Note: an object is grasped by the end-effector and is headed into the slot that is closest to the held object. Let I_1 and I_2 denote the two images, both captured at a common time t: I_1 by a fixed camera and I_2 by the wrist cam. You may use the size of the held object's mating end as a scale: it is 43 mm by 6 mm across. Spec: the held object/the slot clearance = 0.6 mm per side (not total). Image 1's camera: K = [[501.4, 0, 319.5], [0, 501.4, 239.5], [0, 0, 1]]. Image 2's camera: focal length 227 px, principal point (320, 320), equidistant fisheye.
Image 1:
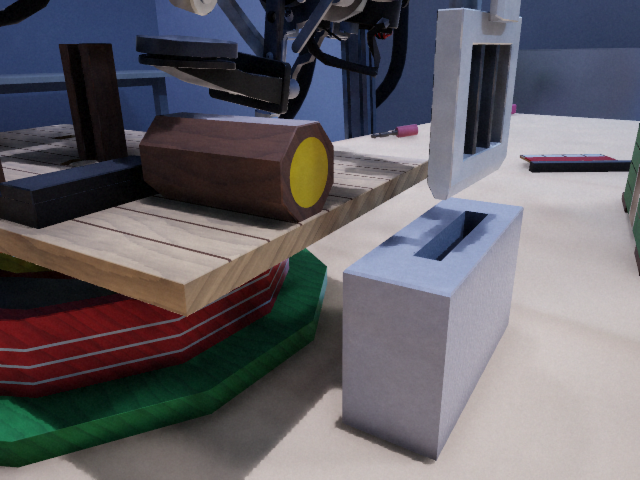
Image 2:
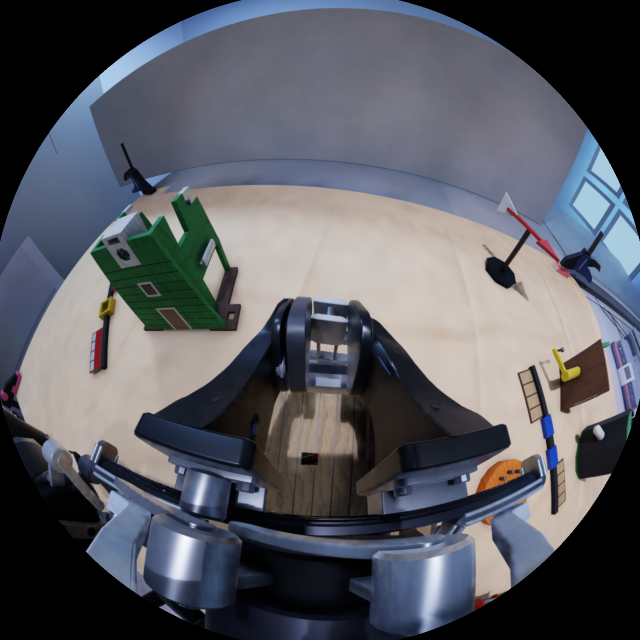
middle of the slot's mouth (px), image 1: (454, 232)
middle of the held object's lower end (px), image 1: (469, 182)
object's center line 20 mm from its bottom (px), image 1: (476, 107)
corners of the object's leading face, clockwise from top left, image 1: (430, 199), (487, 168), (501, 169), (446, 201)
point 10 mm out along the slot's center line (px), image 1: (457, 198)
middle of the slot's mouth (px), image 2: (328, 369)
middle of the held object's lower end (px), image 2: (326, 359)
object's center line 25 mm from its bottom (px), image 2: (327, 345)
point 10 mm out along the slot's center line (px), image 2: (328, 364)
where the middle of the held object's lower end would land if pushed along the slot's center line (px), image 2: (325, 366)
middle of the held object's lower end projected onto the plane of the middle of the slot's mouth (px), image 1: (465, 231)
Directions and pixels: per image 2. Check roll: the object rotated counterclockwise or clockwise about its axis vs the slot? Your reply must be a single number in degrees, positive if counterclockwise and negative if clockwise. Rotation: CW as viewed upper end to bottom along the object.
-4
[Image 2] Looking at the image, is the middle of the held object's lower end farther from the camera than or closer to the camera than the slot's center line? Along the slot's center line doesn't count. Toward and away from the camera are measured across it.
farther
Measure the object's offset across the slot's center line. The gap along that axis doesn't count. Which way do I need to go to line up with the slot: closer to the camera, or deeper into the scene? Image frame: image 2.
Closer to the camera.
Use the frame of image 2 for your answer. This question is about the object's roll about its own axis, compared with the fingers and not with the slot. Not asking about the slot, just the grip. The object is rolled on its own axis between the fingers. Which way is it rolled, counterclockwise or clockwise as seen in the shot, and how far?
Clockwise, 5°
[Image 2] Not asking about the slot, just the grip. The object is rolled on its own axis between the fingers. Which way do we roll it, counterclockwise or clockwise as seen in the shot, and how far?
Counterclockwise, 5°
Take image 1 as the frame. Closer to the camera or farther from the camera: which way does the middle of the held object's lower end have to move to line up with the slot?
closer
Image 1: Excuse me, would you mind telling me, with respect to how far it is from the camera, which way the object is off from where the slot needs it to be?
Too far from the camera
